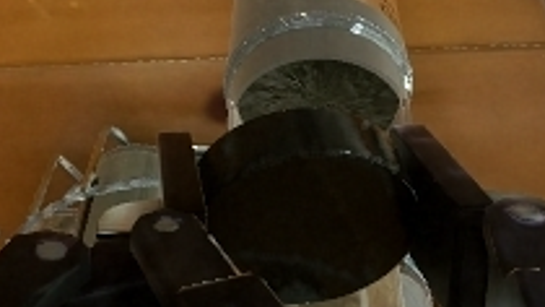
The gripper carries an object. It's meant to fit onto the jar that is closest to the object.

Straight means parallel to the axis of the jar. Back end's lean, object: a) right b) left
a
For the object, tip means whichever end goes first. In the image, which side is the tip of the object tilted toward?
Left
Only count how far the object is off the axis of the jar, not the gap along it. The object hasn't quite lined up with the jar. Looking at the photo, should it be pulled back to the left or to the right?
It should be pulled back to the right.
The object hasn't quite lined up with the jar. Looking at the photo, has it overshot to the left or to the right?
It has overshot to the left.
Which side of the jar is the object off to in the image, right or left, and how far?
Left, 5 mm
